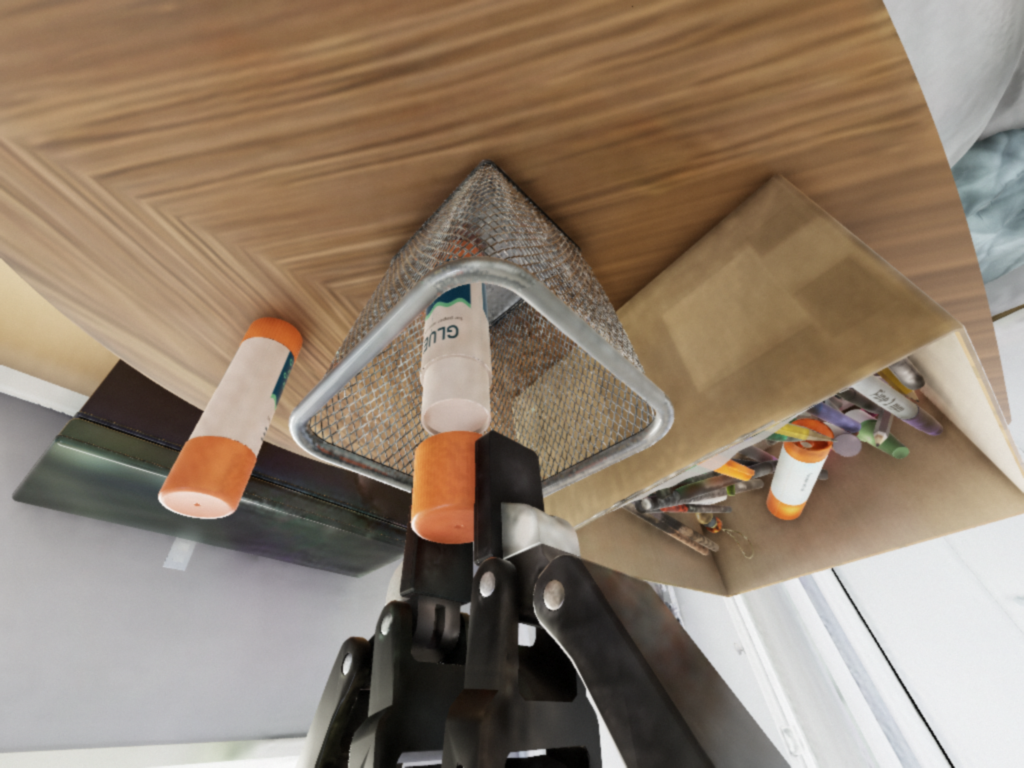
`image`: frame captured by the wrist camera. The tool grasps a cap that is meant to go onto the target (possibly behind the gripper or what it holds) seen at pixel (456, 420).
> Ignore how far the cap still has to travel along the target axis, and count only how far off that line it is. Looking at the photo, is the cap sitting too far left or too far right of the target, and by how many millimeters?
Too far right, 1 mm
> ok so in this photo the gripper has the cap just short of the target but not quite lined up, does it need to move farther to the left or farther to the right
farther to the left
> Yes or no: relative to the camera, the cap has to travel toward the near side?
Yes
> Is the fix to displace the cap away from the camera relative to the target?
No
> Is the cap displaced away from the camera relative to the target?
Yes
